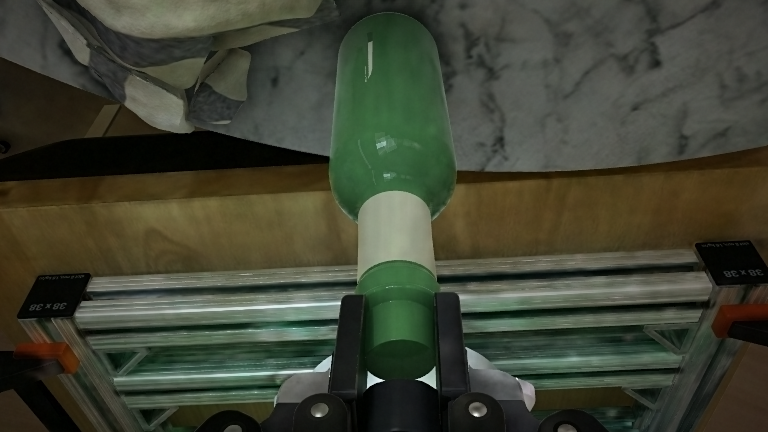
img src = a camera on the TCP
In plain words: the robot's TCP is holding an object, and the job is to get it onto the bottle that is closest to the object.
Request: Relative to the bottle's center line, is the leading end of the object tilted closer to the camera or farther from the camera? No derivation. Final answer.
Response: farther

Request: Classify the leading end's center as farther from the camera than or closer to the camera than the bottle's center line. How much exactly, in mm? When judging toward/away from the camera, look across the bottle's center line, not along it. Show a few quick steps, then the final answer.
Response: Leading end at (401, 402), bottle at (400, 361)
Gap along the axis ≈ 10.6 mm
Pushed straight on, it lands at (400, 368)
Its miss has a component of 6.6 px farther from the camera
Scale that way ≈ 2.12 px/mm
Offset = 6.6 / 2.12 = 3.1 mm
=> farther, 3.1 mm
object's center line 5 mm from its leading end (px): (401, 419)
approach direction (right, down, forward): [-0.02, -0.67, 0.74]
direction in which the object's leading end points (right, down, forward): [0.01, -0.64, 0.77]
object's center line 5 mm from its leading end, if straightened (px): (402, 419)
